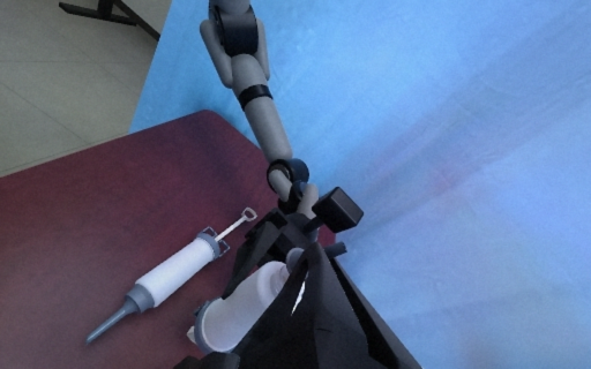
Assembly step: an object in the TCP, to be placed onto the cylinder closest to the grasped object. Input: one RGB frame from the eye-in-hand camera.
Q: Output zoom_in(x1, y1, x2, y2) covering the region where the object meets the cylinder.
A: zoom_in(240, 190, 380, 330)
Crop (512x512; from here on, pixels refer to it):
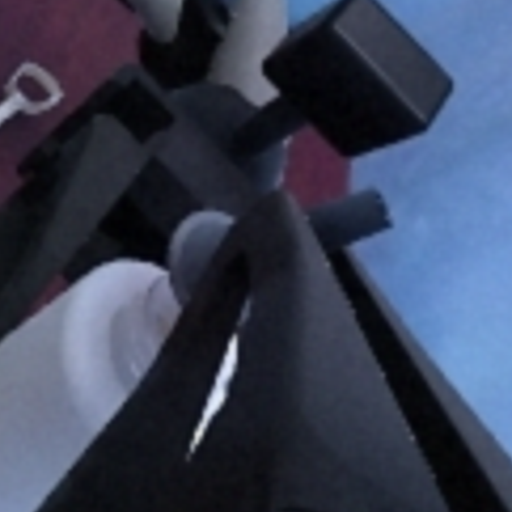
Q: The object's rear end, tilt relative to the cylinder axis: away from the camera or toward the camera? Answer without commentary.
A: Toward
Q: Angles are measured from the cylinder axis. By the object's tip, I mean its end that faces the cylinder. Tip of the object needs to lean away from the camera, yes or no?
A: No
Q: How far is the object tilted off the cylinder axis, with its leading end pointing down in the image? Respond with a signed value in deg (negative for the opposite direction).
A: -8
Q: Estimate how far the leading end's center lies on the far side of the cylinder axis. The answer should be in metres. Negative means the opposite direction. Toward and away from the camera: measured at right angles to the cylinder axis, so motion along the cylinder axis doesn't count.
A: -0.0020
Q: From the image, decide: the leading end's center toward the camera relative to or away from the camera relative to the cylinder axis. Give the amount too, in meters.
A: Toward, 0.0020 m
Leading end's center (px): [214, 268]
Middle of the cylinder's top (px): [193, 328]
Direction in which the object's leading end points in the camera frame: [-0.56, 0.47, 0.68]
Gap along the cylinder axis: 0.0145 m
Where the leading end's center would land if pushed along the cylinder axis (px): [170, 297]
